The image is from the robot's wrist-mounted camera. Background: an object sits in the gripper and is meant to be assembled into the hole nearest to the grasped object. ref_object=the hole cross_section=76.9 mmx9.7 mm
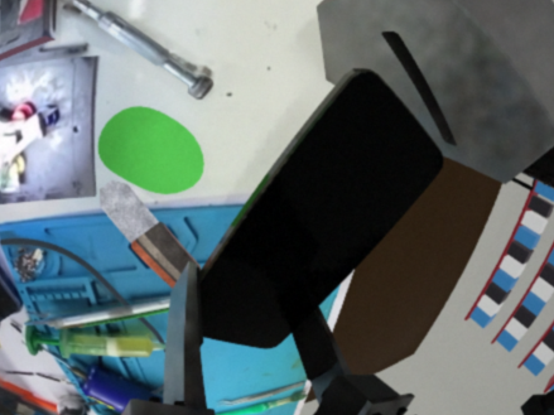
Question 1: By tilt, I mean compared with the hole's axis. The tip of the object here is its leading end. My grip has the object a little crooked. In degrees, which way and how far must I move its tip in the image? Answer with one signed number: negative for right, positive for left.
2.1°
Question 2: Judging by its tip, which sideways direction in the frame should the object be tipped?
Left
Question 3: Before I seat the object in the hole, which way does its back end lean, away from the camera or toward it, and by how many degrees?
Away from the camera, by 9.6 degrees.
